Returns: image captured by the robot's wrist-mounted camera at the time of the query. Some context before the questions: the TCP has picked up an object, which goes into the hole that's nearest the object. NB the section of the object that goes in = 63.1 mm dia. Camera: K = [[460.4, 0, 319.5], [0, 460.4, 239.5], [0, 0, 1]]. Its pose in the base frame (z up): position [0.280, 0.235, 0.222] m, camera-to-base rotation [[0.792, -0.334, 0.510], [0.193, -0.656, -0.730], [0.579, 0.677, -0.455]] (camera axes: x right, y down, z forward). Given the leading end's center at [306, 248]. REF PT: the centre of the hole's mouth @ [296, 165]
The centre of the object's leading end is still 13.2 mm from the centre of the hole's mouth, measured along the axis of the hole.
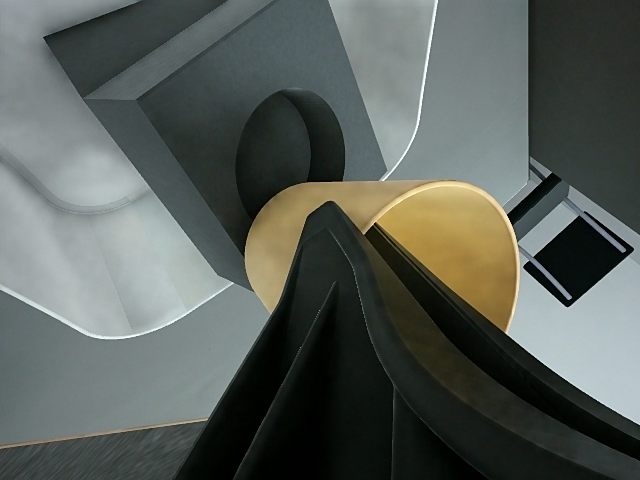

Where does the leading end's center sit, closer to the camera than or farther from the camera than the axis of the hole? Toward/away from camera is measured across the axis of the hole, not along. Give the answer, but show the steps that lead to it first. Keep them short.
Leading end at [306, 248], hole at [296, 165]
Gap along the axis ≈ 13.2 mm
Pushed straight in, it lands at [285, 242]
Its miss has a component of 7.3 px farther from the camera
Scale that way ≈ 1.65 px/mm
Offset = 7.3 / 1.65 = 4.4 mm
So: farther
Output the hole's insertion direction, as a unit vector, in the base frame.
[-0.15, -0.49, -0.86]
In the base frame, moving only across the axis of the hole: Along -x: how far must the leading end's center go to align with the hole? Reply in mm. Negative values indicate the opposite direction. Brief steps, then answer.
Move down in the image ≈ -34.0 mm, along [-0.48, -0.73, 0.50]
Move farther from the camera ≈ -4.4 mm, along [0.87, -0.49, 0.12]
x: -34.0 × -0.48 + -4.4 × 0.87 = 12.5 mm
So: -12.5
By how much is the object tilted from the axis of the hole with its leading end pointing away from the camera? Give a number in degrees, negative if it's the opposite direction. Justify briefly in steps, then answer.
If it were straight, the object would be seen about 47° from end-on
It's seen about 33° from end-on
Its back end leans 47 - 33 = 14° closer to the camera, so its leading end points farther from the camera
So: 14
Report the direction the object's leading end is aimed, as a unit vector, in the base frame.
[0.10, -0.56, -0.82]
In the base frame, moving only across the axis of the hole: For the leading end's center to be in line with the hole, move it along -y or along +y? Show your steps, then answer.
Move down in the image ≈ -34.0 mm, along [-0.48, -0.73, 0.50]
Move farther from the camera ≈ -4.4 mm, along [0.87, -0.49, 0.12]
y: -34.0 × -0.73 + -4.4 × -0.49 = 27.0 mm
So: +y
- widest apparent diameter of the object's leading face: 134 px
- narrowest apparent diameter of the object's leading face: 113 px
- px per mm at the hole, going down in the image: 2.3
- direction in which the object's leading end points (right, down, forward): [-0.51, -0.22, 0.83]
